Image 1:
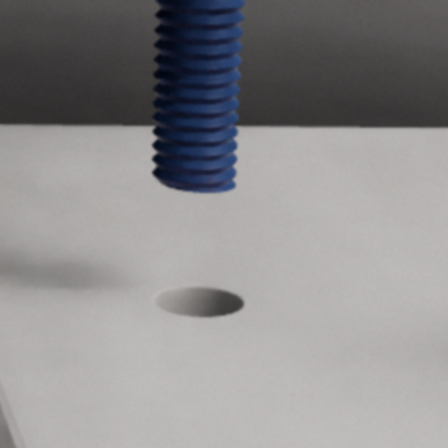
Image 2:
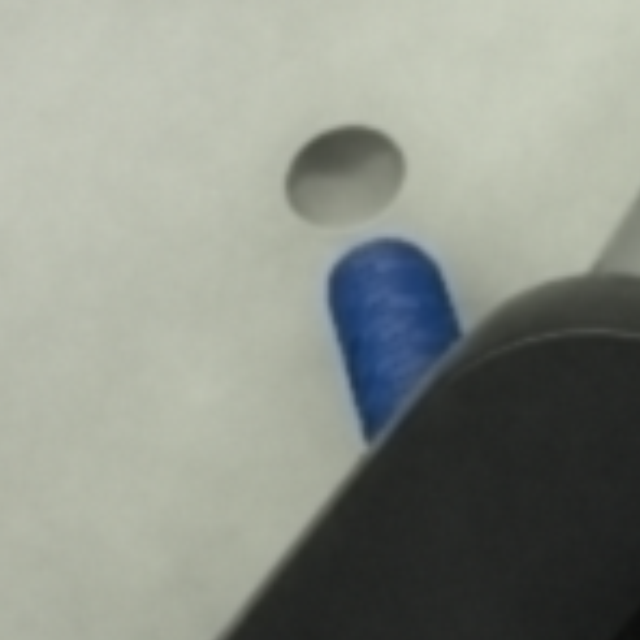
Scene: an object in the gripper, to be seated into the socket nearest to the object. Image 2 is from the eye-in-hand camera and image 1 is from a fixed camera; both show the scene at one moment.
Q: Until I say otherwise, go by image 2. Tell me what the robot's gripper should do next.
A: It's lined up and straight, so push it straight in.
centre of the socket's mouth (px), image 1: (198, 300)
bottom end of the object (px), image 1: (194, 182)
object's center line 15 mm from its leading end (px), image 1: (198, 19)
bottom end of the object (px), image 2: (383, 285)
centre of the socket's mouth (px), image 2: (346, 179)
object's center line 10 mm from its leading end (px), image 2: (414, 378)
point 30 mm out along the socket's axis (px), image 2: (446, 458)
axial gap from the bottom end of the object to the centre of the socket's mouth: 12.0 mm
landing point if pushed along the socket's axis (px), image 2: (347, 185)
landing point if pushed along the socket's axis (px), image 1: (194, 299)
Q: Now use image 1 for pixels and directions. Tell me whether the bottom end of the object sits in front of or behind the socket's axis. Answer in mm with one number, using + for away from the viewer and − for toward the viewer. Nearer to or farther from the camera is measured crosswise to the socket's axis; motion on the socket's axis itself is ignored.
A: +0.3
